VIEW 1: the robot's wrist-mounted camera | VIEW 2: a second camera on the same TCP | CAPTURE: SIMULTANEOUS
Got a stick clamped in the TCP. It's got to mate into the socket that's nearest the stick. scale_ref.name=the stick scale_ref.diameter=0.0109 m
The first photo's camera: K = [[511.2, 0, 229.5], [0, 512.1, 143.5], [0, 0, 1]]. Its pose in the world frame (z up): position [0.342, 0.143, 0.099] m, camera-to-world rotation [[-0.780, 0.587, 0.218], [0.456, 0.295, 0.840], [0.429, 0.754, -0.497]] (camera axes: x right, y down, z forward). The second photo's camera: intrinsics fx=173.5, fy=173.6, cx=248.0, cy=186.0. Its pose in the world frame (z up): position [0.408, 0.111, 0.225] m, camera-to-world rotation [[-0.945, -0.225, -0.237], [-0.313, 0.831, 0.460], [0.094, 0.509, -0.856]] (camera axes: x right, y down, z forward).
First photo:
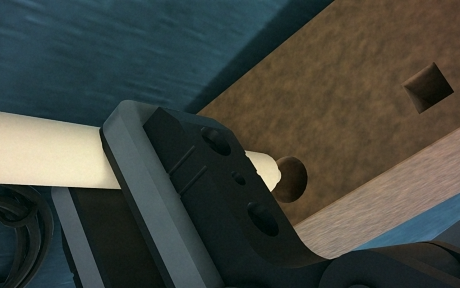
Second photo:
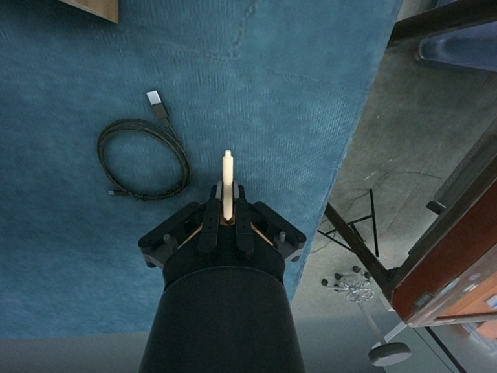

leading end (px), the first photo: [275, 175]
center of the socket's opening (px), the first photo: [287, 179]
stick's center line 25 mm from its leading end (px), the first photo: [216, 169]
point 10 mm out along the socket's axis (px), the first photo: [266, 175]
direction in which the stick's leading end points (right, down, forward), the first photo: [0.62, 0.11, 0.78]
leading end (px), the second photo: [227, 219]
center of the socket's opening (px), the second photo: [229, 221]
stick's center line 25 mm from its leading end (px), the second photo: [227, 205]
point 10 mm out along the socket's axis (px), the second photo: [229, 215]
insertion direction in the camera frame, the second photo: [-0.09, 0.86, 0.50]
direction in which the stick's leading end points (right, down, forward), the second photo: [-0.07, 0.84, 0.54]
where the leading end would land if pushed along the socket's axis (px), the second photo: [227, 220]
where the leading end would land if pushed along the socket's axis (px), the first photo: [278, 176]
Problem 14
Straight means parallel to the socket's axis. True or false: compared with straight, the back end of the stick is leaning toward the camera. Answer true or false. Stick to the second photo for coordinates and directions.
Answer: true
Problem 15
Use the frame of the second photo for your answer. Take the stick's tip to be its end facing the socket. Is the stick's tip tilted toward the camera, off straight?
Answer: No.
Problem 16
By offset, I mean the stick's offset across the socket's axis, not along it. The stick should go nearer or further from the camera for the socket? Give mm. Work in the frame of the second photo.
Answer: Nearer, 2.4 mm.
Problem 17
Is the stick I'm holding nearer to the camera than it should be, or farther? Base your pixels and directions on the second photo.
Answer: It's farther than it should be.
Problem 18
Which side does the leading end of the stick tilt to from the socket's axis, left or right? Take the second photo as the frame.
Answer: right
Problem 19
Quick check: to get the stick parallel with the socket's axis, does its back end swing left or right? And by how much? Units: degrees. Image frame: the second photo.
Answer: 1.7° right
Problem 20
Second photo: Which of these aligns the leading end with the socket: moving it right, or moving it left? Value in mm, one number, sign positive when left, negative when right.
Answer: -1.8
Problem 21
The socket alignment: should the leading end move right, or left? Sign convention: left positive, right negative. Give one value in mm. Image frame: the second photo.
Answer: -1.8
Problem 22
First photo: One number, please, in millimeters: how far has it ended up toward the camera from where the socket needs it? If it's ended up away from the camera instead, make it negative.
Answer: -3.0 mm
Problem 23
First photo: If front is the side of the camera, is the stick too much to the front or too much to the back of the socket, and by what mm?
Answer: Too much to the back, 3.0 mm.
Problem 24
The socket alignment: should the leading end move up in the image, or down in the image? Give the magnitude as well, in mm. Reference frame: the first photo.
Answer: 0.4 mm down
